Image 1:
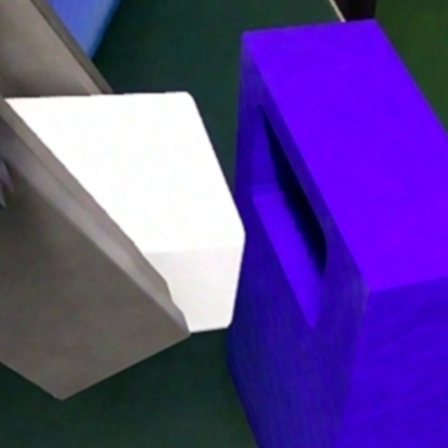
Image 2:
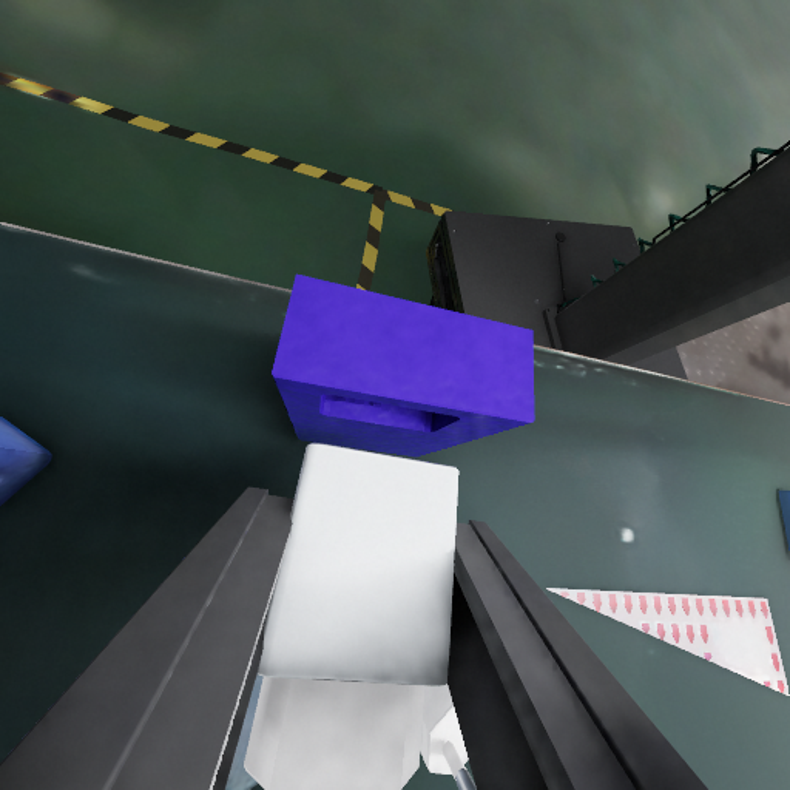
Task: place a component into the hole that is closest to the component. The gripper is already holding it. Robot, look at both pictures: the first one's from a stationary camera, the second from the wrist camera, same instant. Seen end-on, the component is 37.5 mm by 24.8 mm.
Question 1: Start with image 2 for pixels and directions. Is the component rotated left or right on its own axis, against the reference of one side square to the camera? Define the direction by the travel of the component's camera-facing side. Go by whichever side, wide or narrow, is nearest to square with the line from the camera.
right

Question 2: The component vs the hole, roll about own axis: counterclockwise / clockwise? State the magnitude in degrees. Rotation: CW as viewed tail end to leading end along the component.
counterclockwise, 0.6°

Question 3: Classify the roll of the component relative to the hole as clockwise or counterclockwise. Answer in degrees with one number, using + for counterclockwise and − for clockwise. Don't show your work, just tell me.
0.6

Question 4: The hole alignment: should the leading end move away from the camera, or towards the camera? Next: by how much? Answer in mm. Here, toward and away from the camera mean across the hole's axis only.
away, 4.5 mm
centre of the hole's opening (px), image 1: [285, 217]
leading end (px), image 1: [210, 208]
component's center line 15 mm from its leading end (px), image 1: [124, 216]
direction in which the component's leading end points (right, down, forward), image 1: [0.89, -0.14, 0.43]
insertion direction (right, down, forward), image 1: [0.90, -0.21, 0.39]
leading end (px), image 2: [378, 462]
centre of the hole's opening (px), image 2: [385, 416]
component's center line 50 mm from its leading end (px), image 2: [344, 700]
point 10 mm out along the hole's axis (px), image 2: [381, 449]
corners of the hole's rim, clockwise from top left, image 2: [320, 392], [463, 417], [432, 432], [319, 414]
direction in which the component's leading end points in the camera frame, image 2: [0.13, -0.92, 0.38]
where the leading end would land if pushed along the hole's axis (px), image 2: [385, 412]
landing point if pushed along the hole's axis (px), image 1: [285, 196]
